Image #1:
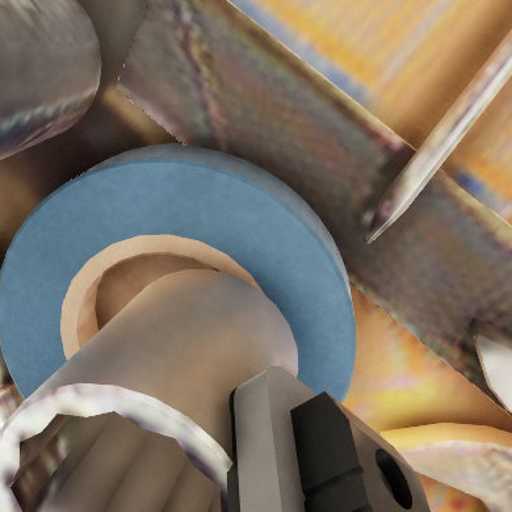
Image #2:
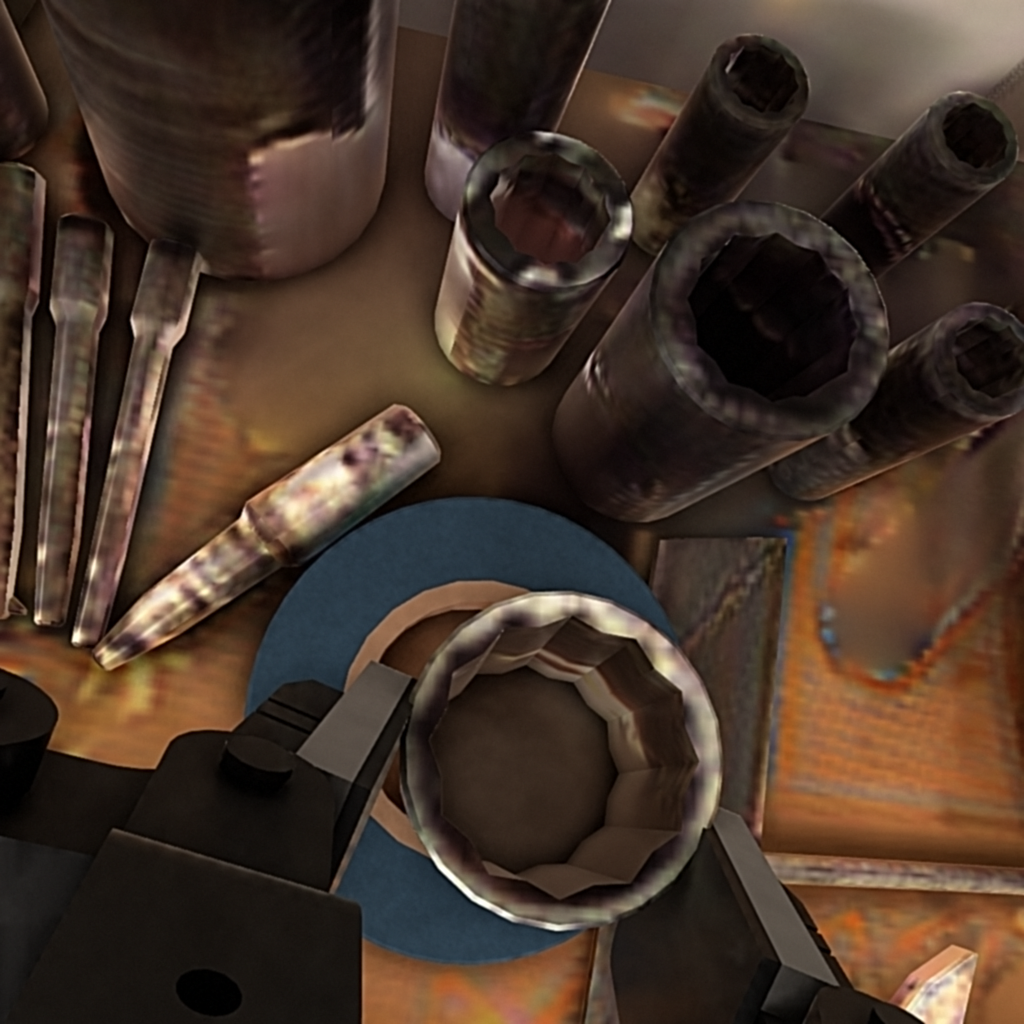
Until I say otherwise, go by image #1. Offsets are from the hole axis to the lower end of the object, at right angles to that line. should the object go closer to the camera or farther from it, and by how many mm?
farther from the camera, 3.0 mm
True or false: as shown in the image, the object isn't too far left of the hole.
True
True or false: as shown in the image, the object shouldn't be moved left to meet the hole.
False
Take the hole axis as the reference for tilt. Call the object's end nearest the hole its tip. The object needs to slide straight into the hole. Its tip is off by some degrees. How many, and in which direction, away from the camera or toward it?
3 degrees, toward the camera.
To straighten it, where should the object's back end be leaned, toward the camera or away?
It should be leaned toward the camera.
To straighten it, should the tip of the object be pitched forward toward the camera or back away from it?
The tip should be pitched back away from the camera.
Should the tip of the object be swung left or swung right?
It should be swung left.
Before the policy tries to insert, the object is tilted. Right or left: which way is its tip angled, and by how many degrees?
Right, 6 degrees
